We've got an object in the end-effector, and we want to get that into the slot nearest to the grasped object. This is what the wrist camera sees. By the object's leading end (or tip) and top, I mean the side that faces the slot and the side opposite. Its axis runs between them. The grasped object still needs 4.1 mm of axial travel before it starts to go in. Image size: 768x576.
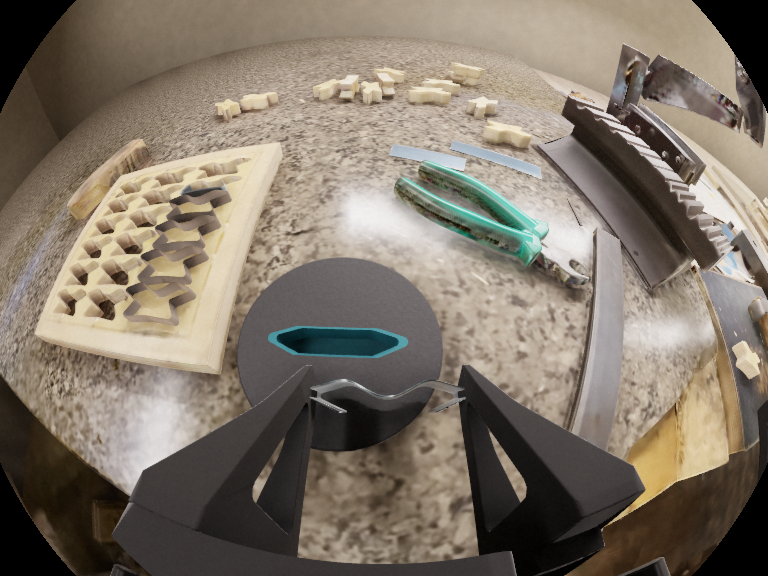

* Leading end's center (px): (387, 399)
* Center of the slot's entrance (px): (335, 341)
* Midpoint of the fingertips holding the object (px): (387, 378)
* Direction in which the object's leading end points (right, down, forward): [0.00, 0.41, 0.91]
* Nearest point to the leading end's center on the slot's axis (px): (334, 338)
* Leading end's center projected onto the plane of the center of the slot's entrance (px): (386, 400)
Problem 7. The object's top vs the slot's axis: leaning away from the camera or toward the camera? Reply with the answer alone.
Toward
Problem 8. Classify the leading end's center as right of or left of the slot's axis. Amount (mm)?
Right, 18.9 mm
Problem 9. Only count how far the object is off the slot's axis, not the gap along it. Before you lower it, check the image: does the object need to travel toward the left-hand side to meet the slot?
Yes
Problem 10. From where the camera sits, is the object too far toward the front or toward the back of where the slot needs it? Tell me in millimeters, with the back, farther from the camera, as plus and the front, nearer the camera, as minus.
-33.1 mm
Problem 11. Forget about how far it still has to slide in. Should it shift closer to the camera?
No
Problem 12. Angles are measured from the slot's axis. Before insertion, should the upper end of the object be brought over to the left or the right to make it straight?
right
